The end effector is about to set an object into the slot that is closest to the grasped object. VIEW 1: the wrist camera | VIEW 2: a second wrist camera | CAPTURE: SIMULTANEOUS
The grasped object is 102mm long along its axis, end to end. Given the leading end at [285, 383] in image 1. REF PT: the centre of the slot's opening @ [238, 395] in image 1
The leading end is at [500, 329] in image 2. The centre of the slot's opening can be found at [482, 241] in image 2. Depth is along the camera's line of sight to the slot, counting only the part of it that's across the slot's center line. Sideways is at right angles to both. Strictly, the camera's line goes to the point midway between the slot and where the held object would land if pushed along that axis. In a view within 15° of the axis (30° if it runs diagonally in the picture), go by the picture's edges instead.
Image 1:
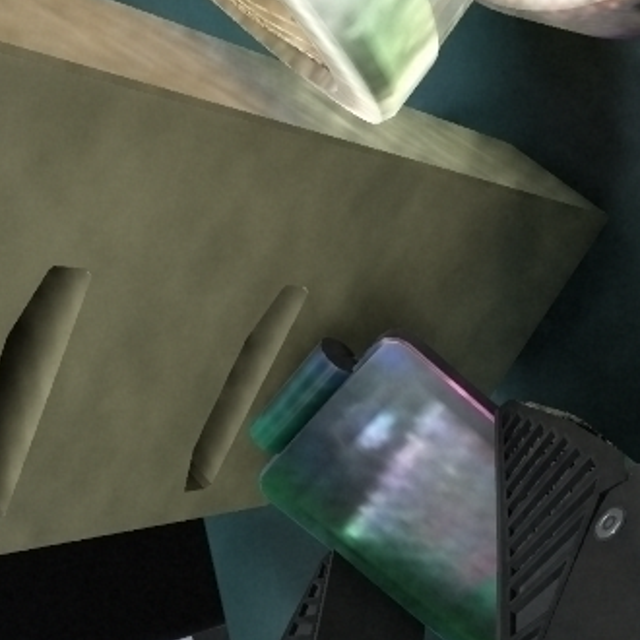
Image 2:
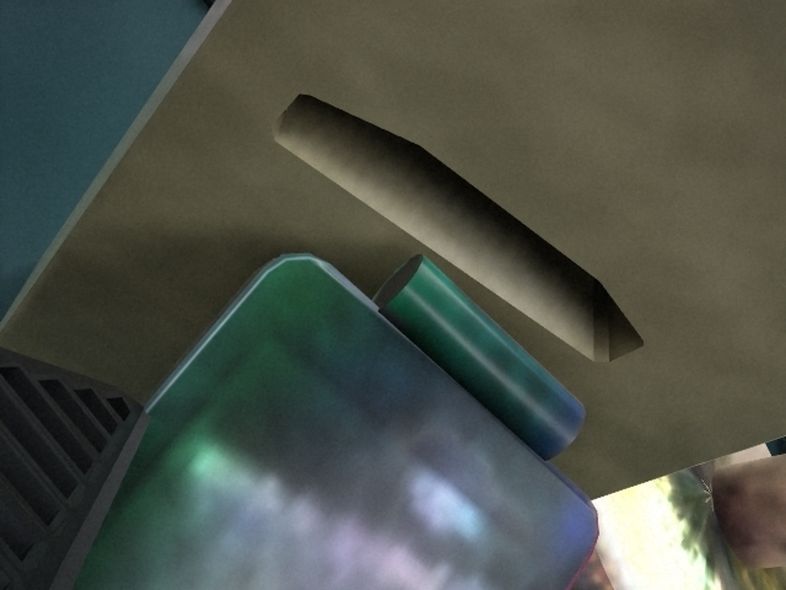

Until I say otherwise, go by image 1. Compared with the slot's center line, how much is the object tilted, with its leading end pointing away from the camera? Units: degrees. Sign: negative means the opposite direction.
-33
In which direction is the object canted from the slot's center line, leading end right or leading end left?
Left
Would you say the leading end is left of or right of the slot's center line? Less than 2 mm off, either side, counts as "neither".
Right
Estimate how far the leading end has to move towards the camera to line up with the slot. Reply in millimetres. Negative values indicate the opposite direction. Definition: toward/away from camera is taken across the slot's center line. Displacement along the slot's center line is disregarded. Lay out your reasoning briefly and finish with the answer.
Image 1: leading end at [285, 383], slot at [238, 395]
Image 2: leading end at [500, 329], slot at [482, 241]
Let g be the gap along the axis, d the offset away from image 1's camera, and s the offset to the right in image 1
s ≈ 8.4 mm
In image 1 it looks 4.5 mm out along the axis: 0.83 g + 0.56 d - 0.02 s = 4.5
In image 2 it looks 3.3 mm across the axis (right is positive): -0.95 d + 0.32 s = 3.3
Solving: g = 6.1 mm, d = -0.6 mm
Answer: -0.6
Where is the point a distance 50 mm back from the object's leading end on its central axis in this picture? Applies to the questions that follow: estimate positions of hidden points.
[473, 539]
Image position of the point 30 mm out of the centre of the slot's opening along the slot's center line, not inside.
[329, 494]
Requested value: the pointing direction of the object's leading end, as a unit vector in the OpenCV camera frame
[-0.76, -0.63, -0.17]
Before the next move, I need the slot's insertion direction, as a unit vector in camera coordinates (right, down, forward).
[-0.64, -0.66, 0.40]
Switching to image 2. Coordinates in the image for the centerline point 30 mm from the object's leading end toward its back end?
[337, 552]
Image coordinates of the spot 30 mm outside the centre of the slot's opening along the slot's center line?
[452, 485]
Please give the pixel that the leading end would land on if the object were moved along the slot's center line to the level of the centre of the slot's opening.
[504, 290]
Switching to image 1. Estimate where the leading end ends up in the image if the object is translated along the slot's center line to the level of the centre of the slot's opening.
[267, 365]
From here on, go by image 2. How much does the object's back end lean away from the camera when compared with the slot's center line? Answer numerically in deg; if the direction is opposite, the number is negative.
19
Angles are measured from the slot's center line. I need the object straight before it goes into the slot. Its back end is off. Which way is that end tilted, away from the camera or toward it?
Away from the camera.
